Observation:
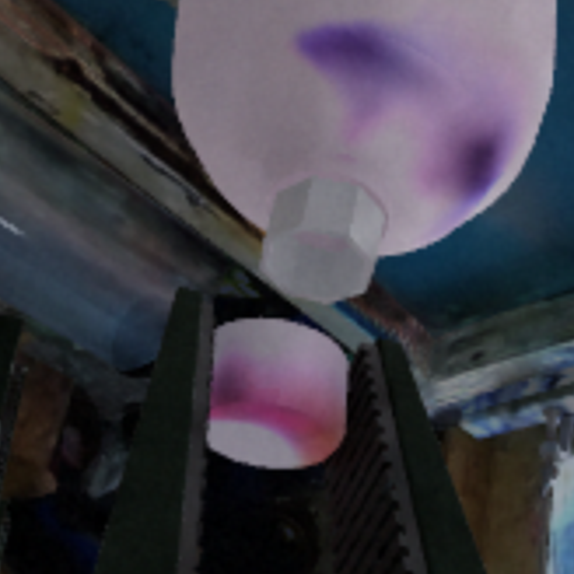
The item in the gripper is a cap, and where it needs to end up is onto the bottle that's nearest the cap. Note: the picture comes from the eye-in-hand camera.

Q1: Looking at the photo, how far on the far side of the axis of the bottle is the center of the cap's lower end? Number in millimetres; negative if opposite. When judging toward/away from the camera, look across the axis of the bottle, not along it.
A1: 6
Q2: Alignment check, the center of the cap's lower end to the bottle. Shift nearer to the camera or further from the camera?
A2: nearer
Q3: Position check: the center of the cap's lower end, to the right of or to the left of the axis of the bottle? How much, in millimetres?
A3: 3 mm left
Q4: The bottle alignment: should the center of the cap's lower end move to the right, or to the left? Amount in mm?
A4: 3 mm right
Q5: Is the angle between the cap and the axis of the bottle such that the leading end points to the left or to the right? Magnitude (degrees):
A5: 6 degrees left
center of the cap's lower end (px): [273, 362]
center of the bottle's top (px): [315, 266]
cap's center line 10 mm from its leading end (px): [268, 408]
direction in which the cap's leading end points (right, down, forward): [0.14, -0.86, 0.49]
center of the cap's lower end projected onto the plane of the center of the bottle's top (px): [293, 281]
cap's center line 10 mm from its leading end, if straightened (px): [262, 408]
